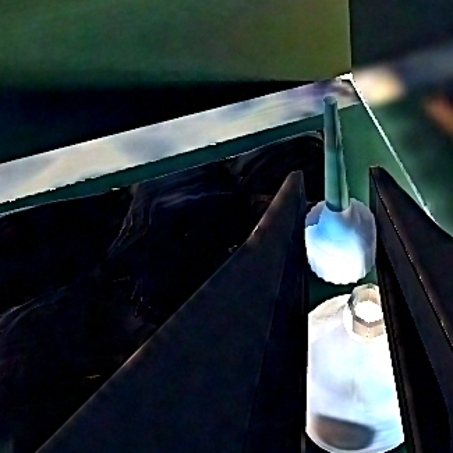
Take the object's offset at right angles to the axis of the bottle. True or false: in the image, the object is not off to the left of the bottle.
False
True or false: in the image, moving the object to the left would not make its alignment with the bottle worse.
False
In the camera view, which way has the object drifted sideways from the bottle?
To the left
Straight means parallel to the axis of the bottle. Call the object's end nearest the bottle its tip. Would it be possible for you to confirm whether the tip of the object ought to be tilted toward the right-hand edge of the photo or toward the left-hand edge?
It ought to be tilted toward the left-hand edge.
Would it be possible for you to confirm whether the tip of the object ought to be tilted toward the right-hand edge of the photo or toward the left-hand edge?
It ought to be tilted toward the left-hand edge.
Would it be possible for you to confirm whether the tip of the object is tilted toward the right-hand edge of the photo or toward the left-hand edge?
It is tilted toward the right-hand edge.
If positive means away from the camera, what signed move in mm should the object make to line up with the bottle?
+5 mm
